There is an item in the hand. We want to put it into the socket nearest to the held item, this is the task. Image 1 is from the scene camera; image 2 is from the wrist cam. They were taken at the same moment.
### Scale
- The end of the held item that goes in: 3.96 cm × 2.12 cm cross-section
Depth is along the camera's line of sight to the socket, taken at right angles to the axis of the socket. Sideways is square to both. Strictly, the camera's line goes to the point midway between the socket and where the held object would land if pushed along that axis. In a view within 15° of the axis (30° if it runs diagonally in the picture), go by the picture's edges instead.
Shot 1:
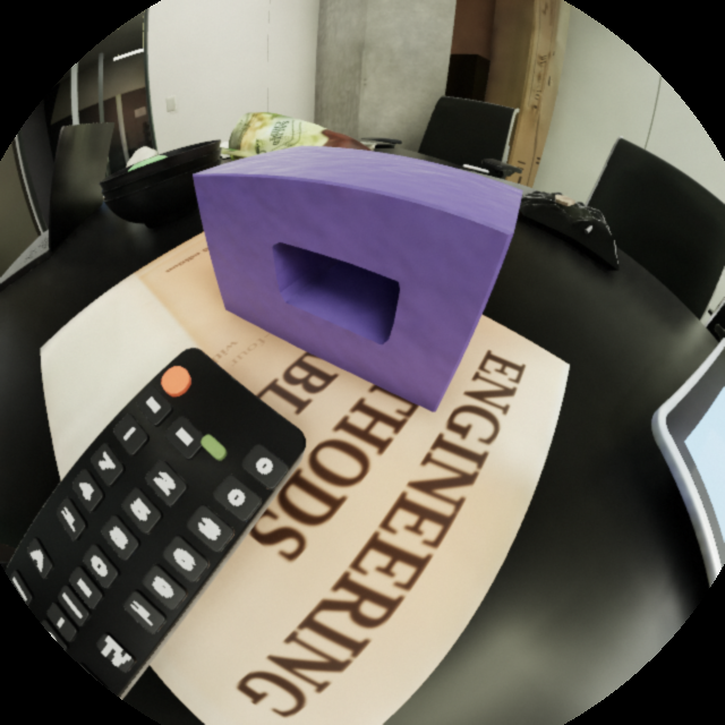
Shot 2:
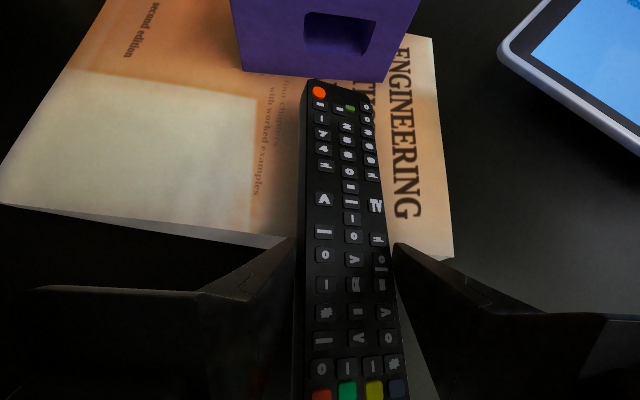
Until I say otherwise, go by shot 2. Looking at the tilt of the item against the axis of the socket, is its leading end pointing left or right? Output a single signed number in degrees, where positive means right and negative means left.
0.6
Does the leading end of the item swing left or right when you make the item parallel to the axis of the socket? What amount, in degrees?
Left, 0.6°
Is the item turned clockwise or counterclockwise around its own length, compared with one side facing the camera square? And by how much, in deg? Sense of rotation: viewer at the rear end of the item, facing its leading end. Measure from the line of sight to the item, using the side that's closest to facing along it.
Clockwise, 26.2°
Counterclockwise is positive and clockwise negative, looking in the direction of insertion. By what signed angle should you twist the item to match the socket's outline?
+13.4°
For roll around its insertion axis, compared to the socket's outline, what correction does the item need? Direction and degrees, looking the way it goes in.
Counterclockwise 13.4°
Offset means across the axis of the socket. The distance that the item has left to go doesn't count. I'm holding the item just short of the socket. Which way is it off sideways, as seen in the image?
Left.
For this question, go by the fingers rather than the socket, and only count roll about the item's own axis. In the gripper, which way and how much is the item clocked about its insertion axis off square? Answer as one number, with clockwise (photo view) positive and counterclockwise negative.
20.3°
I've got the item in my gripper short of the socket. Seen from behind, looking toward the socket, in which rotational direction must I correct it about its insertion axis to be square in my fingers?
Counter-clockwise
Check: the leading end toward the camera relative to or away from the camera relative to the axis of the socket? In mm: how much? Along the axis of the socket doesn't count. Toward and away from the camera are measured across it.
Away, 12.6 mm
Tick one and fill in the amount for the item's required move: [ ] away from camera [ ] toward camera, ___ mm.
Toward camera, 12.6 mm
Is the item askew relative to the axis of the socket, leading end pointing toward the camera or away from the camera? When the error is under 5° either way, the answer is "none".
none
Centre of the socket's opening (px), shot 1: (328, 291)
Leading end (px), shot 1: (249, 402)
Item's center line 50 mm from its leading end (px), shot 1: (125, 548)
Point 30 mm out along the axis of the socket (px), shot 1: (250, 360)
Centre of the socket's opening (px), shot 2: (337, 36)
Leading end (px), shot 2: (333, 97)
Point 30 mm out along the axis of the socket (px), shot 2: (340, 73)
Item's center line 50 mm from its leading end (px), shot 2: (337, 173)
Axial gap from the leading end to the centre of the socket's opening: 33.6 mm
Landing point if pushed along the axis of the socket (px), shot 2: (331, 56)
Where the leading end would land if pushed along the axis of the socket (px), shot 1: (325, 325)
